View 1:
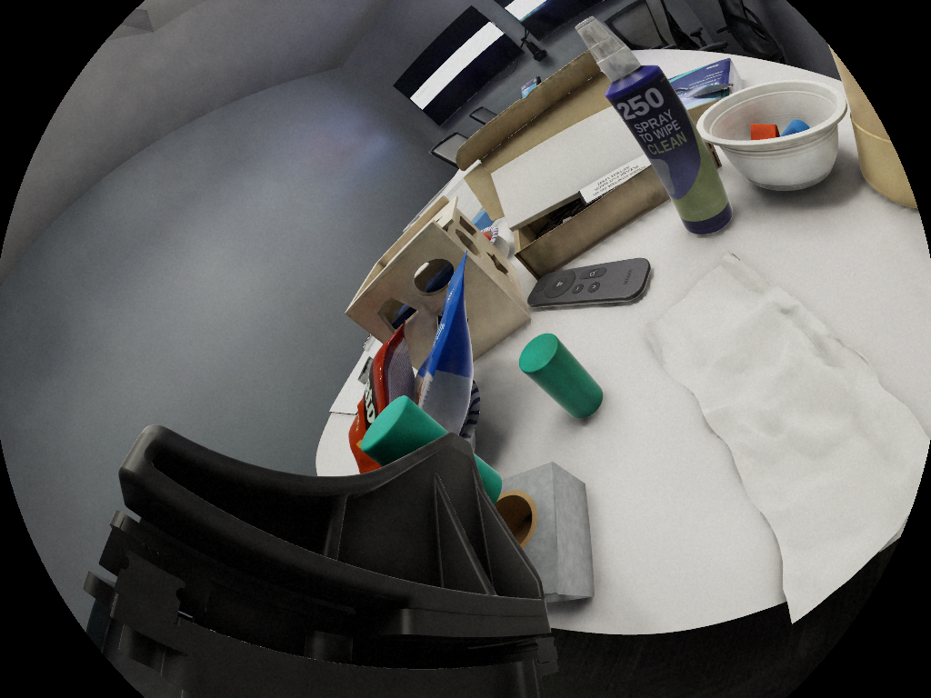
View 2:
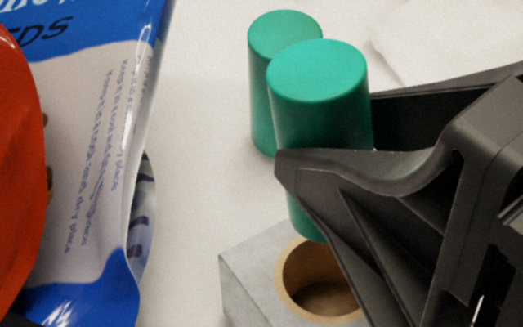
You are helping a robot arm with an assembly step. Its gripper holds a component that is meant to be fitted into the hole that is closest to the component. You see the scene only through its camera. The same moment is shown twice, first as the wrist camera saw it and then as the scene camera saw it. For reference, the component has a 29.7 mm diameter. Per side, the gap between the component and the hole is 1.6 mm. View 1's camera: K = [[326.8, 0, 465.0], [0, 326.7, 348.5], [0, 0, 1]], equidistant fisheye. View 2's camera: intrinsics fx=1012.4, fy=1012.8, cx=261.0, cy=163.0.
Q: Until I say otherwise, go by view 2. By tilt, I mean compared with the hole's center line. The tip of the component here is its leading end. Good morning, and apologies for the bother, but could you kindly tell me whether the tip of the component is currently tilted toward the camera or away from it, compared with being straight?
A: Toward
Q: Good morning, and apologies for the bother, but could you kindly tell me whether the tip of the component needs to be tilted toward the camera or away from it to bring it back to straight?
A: Away
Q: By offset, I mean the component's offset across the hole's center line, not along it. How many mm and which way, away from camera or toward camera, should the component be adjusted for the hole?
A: 7.2 mm toward the camera.
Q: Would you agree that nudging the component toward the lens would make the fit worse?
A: No
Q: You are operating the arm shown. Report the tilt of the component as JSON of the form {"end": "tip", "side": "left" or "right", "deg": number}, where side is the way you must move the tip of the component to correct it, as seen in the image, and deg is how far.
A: {"end": "tip", "side": "left", "deg": 8}
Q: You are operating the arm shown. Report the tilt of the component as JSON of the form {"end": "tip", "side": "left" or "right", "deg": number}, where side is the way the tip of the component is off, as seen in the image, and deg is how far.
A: {"end": "tip", "side": "right", "deg": 8}
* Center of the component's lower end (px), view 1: (479, 496)
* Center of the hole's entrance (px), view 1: (506, 523)
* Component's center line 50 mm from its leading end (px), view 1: (399, 436)
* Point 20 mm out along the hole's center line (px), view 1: (481, 513)
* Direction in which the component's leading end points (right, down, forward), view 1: [0.68, 0.68, 0.27]
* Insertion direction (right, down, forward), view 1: [0.69, 0.58, 0.43]
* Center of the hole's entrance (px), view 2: (329, 275)
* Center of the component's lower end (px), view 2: (333, 211)
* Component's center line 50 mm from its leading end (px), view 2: (318, 94)
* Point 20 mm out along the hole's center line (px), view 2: (332, 242)
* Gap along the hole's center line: 27.2 mm
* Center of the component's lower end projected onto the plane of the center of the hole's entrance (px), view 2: (330, 257)
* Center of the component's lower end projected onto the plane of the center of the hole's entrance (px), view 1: (513, 511)
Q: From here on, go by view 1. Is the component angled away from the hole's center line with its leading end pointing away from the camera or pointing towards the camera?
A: Towards
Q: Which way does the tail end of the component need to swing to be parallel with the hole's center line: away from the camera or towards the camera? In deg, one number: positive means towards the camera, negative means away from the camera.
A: +7
